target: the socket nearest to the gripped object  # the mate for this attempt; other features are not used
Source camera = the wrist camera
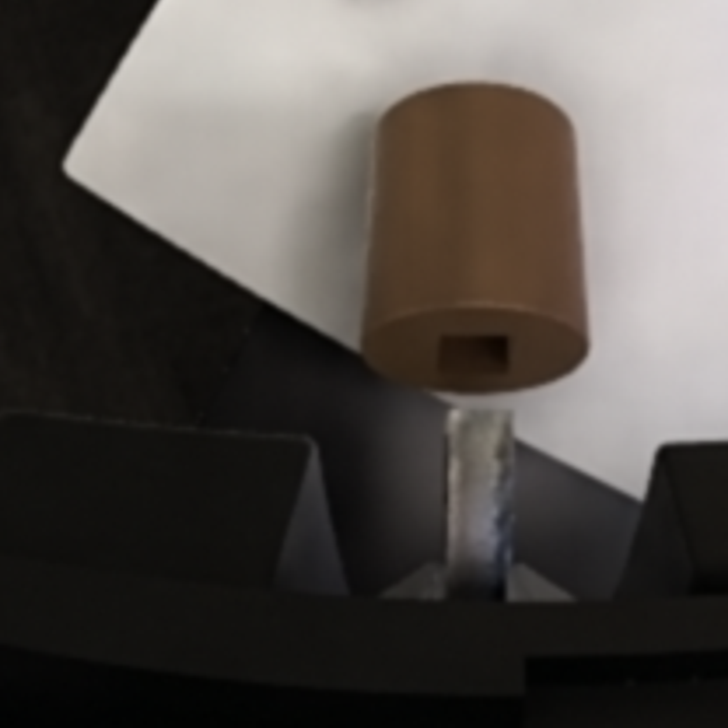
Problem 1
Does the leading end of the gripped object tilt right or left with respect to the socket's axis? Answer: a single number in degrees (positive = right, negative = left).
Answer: 1.1
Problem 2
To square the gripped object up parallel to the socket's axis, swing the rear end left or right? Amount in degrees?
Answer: 1.1 deg right
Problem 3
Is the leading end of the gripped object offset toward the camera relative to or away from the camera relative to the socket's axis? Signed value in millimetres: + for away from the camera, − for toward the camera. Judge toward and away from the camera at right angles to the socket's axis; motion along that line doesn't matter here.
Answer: 1.7
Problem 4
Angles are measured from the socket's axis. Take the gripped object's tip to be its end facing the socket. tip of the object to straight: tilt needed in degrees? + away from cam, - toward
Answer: +16.2°
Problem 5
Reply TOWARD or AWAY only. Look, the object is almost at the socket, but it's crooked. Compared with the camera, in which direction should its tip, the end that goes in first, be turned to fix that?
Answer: AWAY
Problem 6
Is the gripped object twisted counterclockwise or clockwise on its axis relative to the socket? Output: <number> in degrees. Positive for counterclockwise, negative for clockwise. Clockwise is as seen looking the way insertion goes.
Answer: 0.3
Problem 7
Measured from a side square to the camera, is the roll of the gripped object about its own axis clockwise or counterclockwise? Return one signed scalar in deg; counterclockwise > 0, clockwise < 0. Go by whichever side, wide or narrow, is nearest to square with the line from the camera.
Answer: -2.8
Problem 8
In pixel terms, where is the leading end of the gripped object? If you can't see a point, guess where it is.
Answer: (478, 410)
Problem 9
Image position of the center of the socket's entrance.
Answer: (474, 355)
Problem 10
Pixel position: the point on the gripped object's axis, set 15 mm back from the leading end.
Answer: (477, 503)
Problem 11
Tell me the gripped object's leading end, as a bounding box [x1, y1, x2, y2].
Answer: [446, 407, 513, 413]
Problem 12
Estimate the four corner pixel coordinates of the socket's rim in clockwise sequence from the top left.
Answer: (438, 333), (516, 335), (508, 374), (436, 372)
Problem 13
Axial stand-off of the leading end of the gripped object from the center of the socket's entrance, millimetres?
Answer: 9.1 mm
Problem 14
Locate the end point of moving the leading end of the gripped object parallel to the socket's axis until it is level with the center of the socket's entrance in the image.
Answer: (478, 358)
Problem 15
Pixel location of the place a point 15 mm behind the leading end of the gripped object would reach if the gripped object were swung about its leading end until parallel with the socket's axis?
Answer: (479, 499)
